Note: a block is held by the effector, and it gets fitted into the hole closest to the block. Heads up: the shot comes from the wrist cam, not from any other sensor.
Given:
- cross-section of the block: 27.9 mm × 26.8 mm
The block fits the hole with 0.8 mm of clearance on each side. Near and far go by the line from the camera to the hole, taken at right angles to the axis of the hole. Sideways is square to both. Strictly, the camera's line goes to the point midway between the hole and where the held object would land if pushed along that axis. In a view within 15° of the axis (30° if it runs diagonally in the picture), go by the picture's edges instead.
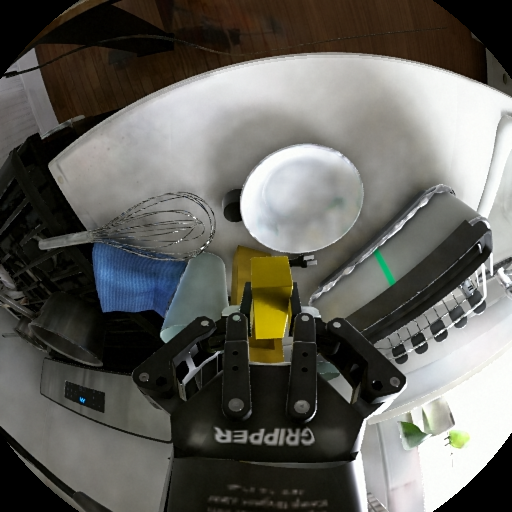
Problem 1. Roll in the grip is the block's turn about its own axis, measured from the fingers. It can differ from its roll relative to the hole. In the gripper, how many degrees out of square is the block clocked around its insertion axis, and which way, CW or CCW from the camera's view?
5° CCW

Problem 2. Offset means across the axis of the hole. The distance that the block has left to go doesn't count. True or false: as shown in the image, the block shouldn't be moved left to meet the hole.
True

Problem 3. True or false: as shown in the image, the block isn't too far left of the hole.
False

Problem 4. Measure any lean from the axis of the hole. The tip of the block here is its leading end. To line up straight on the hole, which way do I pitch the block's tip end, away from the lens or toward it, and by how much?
Toward the lens, 17°

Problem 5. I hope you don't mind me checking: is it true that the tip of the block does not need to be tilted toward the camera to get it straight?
No

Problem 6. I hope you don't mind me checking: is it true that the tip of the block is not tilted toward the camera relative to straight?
Yes

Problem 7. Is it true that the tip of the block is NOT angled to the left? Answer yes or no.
yes

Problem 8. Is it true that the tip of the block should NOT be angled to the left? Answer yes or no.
no
